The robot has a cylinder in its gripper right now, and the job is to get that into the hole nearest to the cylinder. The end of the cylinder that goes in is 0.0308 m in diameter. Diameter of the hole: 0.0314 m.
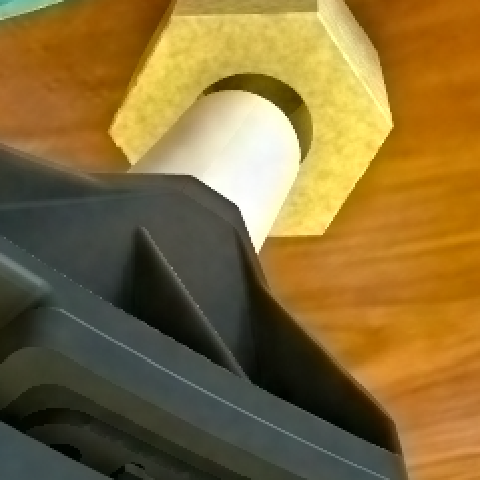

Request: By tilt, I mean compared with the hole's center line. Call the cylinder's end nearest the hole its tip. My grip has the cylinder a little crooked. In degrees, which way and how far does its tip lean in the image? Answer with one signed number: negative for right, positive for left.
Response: -11°

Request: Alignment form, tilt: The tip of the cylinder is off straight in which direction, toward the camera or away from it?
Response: The tip is off straight by 4° away from the camera.

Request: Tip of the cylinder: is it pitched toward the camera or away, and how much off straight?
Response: Away, 4°

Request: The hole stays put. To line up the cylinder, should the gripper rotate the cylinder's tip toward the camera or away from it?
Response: Rotate the tip 4° toward the camera.

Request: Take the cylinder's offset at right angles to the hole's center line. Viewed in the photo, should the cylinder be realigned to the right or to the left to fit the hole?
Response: Right

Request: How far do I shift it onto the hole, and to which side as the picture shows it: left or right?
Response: 2.3 mm to the right

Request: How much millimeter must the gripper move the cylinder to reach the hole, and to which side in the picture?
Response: 2.3 mm to the right

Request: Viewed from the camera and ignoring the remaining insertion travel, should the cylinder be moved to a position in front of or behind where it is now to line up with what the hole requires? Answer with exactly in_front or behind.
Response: behind

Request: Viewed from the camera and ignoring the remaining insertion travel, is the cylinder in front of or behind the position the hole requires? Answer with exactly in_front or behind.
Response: in_front
